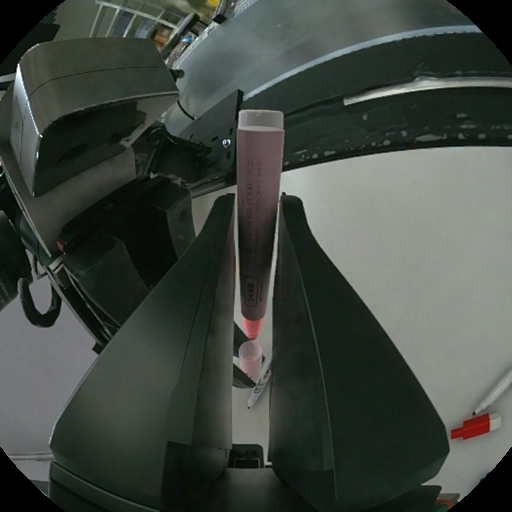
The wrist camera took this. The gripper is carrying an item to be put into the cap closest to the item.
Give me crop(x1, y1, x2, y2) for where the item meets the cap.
crop(200, 280, 300, 380)
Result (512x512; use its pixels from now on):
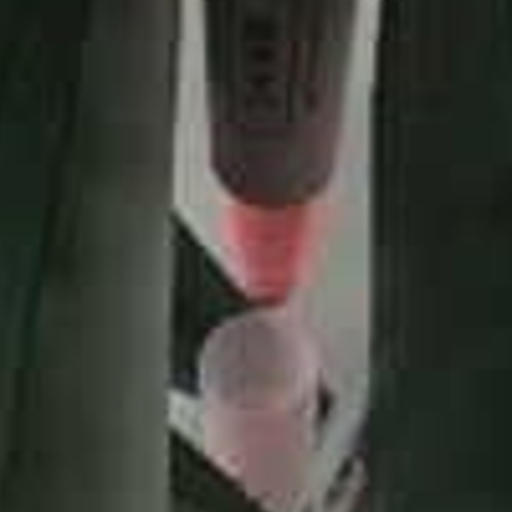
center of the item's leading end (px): [267, 305]
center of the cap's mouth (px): [259, 365]
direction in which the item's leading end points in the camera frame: [-0.03, 0.77, 0.64]
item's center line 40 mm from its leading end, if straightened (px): [271, 66]
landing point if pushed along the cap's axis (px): [266, 318]
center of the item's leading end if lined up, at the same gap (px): [259, 352]
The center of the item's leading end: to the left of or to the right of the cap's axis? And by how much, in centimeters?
right, 0.1 cm
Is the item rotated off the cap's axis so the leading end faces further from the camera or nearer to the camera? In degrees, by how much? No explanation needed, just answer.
nearer, 1°
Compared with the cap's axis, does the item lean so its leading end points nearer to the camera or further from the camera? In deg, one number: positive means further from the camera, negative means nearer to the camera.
-1
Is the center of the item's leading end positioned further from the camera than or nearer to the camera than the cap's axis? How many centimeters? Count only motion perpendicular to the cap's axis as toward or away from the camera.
further, 0.6 cm
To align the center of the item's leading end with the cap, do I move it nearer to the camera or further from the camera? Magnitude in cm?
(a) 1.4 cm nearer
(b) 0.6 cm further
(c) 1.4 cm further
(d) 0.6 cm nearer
d
